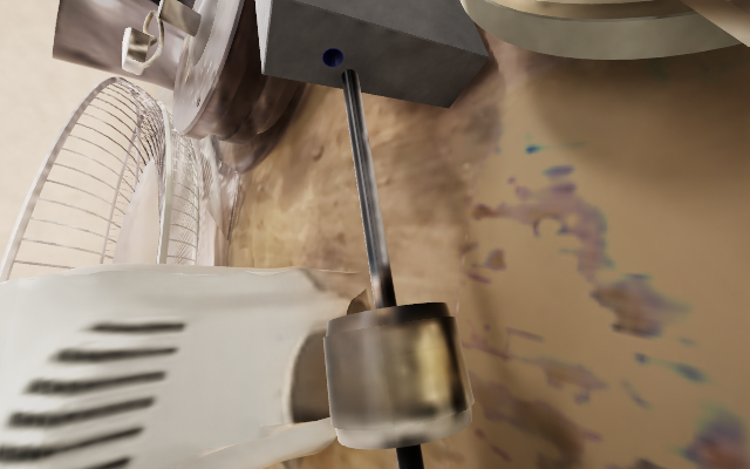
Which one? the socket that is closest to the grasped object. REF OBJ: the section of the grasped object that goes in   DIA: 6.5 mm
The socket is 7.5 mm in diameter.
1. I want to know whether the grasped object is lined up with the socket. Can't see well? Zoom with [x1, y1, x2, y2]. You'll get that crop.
[280, 20, 400, 140]
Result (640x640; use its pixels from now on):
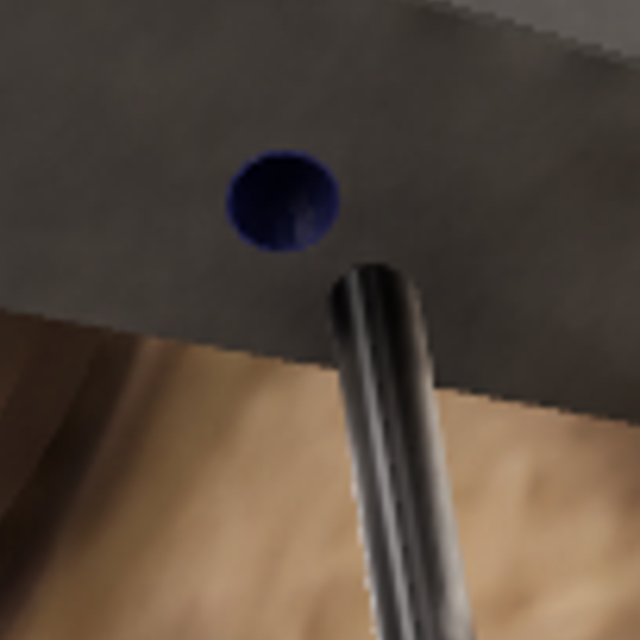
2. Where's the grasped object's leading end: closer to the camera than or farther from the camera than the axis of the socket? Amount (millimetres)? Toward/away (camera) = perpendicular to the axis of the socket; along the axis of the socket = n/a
4.2 mm farther
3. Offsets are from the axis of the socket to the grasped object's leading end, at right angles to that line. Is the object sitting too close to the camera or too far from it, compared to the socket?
Too far
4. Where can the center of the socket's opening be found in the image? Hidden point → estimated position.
(283, 203)
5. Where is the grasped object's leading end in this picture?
(371, 292)
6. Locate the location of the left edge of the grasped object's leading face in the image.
(326, 300)
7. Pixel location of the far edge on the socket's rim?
(294, 248)
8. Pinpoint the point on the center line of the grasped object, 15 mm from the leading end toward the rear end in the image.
(397, 457)
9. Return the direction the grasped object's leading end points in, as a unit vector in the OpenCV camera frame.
[-0.15, -0.93, 0.33]
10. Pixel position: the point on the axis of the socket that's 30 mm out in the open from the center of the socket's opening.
(352, 535)
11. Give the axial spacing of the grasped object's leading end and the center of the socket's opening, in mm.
5.4
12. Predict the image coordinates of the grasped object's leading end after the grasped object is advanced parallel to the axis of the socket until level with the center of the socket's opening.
(359, 238)
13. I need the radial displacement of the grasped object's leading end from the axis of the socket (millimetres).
6.4
